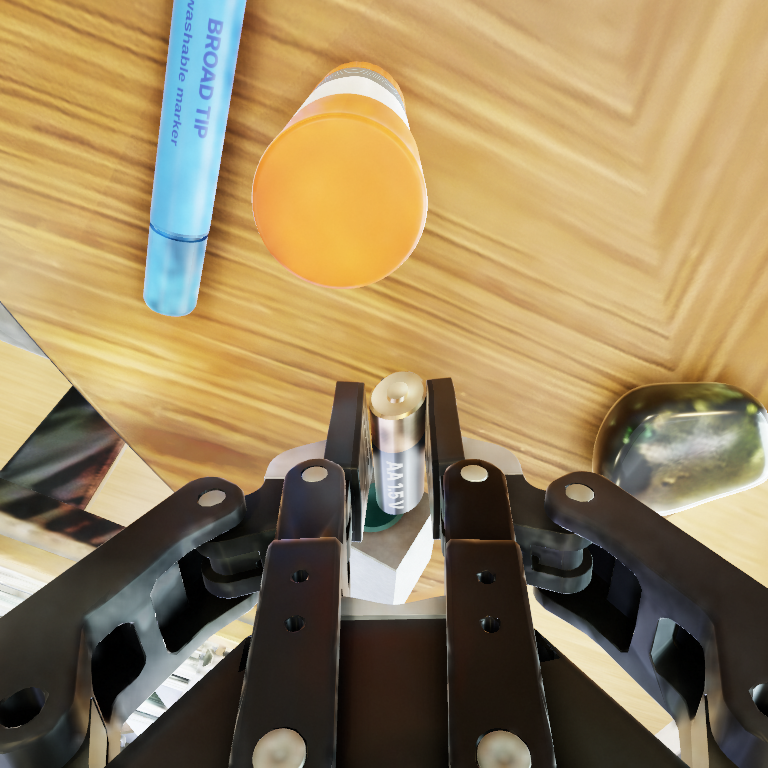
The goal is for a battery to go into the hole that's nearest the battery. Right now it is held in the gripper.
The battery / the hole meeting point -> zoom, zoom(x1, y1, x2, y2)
zoom(260, 320, 540, 600)
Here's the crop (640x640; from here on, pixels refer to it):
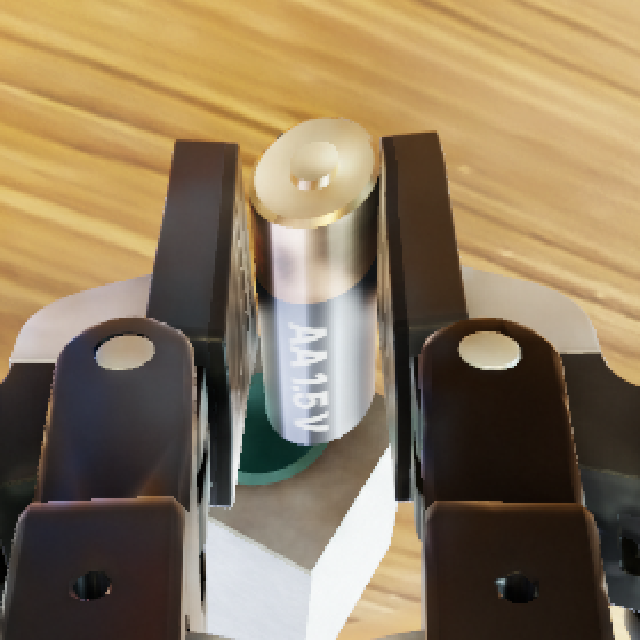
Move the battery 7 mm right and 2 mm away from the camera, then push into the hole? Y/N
No. That move goes the wrong way. Swing the battery's rear end 4 degrees right and 4 degrees away from the camera, pivoting on its leading end. Shift the battery 7 mm left and 2 mm away from the camera. Then guide it straight in.
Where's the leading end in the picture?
(319,400)
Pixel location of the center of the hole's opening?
(268,426)
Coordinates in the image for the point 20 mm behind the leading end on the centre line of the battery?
(317,316)
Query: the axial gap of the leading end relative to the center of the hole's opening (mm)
10
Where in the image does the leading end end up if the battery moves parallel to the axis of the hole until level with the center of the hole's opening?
(315,442)
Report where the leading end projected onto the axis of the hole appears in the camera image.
(270,384)
